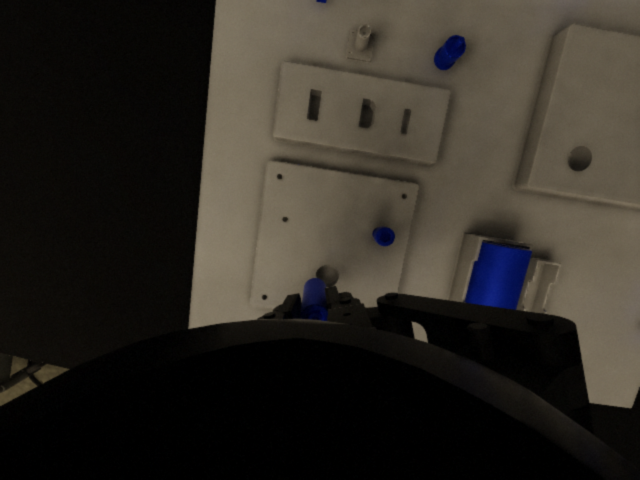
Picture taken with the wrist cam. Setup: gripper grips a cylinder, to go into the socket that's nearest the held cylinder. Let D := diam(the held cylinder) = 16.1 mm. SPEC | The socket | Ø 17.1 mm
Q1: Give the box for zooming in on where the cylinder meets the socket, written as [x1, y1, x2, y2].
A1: [250, 250, 350, 350]
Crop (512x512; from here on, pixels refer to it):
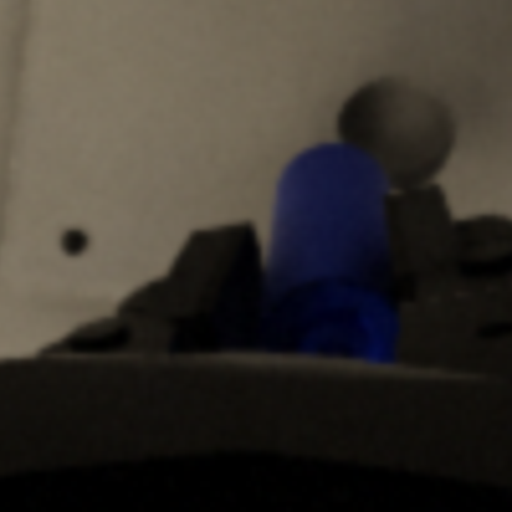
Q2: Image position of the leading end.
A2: [333, 198]
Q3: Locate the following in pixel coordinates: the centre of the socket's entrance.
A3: [395, 134]
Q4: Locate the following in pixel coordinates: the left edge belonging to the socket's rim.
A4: [336, 138]
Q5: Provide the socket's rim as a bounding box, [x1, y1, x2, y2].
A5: [337, 77, 454, 190]
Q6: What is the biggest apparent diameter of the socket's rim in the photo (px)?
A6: 117
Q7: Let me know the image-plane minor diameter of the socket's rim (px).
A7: 112
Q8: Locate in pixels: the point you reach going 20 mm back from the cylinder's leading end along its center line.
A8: [333, 250]
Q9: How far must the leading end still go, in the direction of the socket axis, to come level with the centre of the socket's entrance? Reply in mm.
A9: Can't tell exactly at this size: about 0 to 19 mm. A closer look would help.
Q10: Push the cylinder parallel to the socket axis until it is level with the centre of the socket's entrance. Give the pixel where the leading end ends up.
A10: [333, 170]
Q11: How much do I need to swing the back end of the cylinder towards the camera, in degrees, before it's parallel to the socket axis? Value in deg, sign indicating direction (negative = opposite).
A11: -1
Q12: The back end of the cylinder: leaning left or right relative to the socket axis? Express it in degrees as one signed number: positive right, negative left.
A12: 0
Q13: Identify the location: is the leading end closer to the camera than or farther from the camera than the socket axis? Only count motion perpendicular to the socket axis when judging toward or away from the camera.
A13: Farther
